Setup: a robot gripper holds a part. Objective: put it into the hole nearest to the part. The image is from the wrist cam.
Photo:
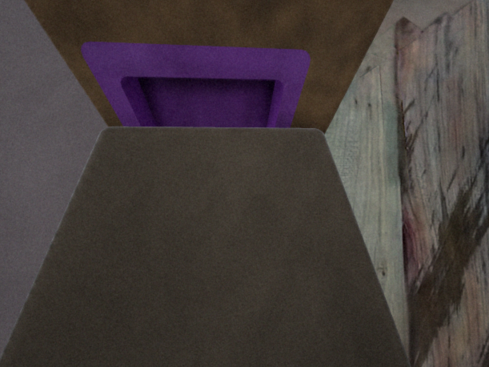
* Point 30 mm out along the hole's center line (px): (211, 215)
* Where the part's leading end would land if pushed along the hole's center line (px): (222, 149)

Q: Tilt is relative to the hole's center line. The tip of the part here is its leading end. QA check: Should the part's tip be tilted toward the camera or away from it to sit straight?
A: The tip should be tilted 5.0° away from the camera.

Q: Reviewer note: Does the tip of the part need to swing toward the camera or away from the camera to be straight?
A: The tip needs to swing 5.0° away from the camera.
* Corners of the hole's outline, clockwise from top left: (116, 76), (285, 80), (259, 194), (175, 196)

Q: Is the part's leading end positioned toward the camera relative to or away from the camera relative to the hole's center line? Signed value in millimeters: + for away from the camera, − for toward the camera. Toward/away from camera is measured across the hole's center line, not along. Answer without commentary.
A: -4

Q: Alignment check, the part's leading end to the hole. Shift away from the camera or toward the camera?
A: Away

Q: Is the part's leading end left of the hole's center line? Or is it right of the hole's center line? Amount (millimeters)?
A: Right, 4 mm

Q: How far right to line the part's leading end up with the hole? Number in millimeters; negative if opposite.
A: -4

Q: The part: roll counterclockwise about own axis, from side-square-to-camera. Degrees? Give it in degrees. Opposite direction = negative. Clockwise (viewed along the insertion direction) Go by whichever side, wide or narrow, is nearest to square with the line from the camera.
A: 1.6

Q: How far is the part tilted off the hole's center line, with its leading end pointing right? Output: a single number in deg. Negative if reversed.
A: -0.3
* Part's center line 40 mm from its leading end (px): (223, 323)
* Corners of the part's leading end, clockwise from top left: (100, 121), (323, 124), (269, 219), (177, 223)
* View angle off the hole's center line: 46.7 degrees
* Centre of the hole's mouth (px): (213, 156)
